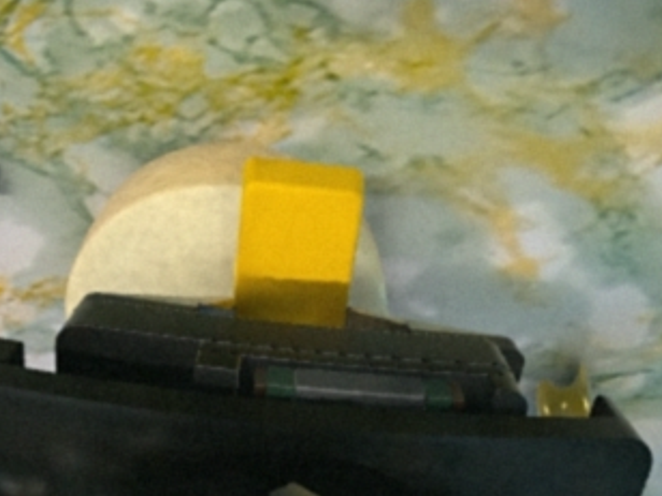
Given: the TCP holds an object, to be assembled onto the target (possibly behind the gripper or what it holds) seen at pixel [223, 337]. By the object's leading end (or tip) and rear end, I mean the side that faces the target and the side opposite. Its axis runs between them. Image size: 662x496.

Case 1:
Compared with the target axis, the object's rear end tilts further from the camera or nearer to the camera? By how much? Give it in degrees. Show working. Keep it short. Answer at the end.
If it were straight, the object would be seen about 35° from end-on
It's seen about 32° from end-on
Its rear end leans 35 - 32 = 3° nearer to the camera, so its leading end points further from the camera
Final answer: nearer, 3°

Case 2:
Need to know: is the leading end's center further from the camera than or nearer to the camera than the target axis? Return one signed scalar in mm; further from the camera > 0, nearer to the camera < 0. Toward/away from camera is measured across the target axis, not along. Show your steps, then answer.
Leading end at [285, 319], target at [223, 337]
Gap along the axis ≈ 14.6 mm
Pushed straight on, it lands at [287, 291]
Its miss has a component of 52.8 px nearer to the camera
Scale that way ≈ 2.73 px/mm
Offset = 52.8 / 2.73 = 19.3 mm
Final answer: -19.3

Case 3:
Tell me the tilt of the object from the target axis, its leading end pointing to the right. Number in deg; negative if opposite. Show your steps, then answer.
Leading end at [285, 319]
10 mm back along its center line: [285, 339]
If it were straight, that would be at [285, 341]
The difference has a component of 0.3 px to the right
At about 3.8 px/mm, that's 0.3 / 3.8 = 0.1 mm
Its rear end leans asin(0.1 / 10) = 1° that way, so its leading end points to the left
Final answer: -1

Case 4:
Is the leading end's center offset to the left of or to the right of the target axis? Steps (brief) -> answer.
Leading end at [285, 319], target at [223, 337]
Gap along the axis ≈ 14.6 mm
Pushed straight on, it lands at [287, 291]
Its miss has a component of 58.6 px to the right
Scale that way ≈ 3.35 px/mm
Offset = 58.6 / 3.35 = 17.5 mm
Final answer: right

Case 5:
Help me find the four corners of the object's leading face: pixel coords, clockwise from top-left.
[245, 154], [364, 167], [319, 448], [222, 440]

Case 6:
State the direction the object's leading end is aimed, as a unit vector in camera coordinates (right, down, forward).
[-0.03, -0.35, 0.94]

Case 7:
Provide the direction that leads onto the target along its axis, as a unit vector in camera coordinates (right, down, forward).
[-0.02, -0.40, 0.92]

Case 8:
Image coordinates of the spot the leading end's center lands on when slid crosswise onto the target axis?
[218, 366]
